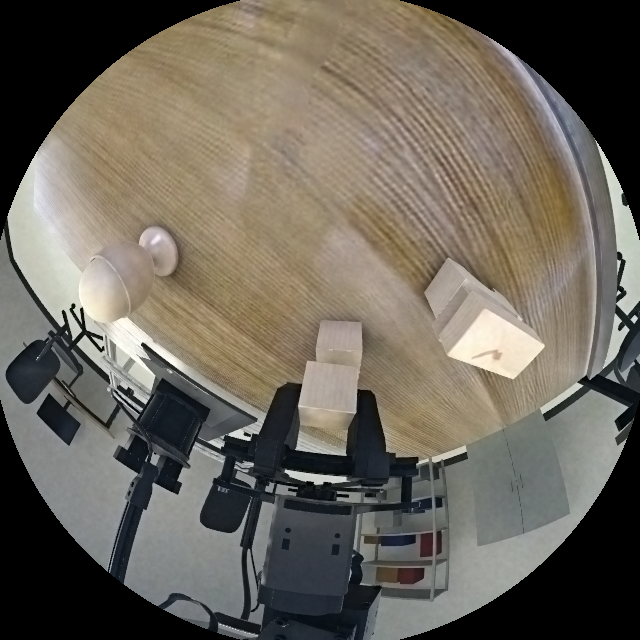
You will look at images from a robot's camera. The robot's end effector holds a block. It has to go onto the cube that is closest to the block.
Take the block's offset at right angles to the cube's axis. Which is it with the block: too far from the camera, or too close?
Too close to the camera, 5.3 mm.
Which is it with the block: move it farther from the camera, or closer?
Move it farther from the camera, 5.3 mm.
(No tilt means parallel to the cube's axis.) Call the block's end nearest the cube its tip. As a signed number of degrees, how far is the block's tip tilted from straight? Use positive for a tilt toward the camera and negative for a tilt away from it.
+7°
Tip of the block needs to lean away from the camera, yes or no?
Yes
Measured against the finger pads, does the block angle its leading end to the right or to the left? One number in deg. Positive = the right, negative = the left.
0
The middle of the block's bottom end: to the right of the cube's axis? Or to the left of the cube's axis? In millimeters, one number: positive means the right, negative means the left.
-4.5
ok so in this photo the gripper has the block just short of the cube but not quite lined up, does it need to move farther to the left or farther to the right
farther to the right
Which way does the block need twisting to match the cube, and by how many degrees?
Counterclockwise, 6°
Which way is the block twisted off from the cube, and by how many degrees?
Clockwise, 6°
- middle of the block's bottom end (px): [330, 375]
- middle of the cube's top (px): [338, 365]
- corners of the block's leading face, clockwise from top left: [307, 359], [358, 365], [349, 389], [306, 384]
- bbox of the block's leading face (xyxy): [306, 359, 358, 389]
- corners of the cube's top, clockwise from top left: [315, 348], [362, 351], [358, 380], [317, 377]
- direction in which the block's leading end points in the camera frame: [0.12, -0.70, 0.71]
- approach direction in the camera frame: [0.12, -0.61, 0.78]
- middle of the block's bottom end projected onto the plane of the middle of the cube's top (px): [332, 359]
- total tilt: 7°
